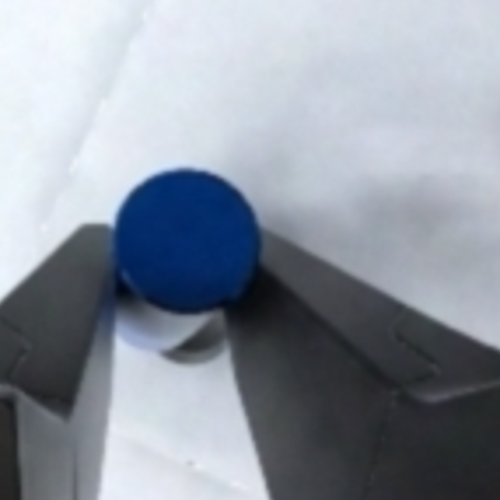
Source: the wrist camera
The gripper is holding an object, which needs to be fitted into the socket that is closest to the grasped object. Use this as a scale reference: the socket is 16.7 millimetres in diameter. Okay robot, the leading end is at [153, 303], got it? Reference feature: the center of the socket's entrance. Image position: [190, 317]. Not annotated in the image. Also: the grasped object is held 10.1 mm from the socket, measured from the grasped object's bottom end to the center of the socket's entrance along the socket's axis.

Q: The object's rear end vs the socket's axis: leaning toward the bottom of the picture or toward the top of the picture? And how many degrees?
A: up, 14°

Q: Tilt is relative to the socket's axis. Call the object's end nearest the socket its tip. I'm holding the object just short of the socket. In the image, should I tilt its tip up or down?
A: Up

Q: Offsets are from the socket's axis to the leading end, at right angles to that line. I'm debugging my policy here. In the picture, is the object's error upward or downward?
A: Upward

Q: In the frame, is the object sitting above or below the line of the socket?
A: Above

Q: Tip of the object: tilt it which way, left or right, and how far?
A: 9° to the right
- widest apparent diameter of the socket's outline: 95 px
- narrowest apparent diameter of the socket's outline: 93 px
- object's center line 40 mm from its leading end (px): [178, 256]
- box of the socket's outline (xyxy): [143, 271, 237, 364]
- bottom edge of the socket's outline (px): [190, 364]
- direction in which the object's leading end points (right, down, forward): [-0.01, 0.33, 0.94]
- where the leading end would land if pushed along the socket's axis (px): [158, 298]
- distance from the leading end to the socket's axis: 6.7 mm
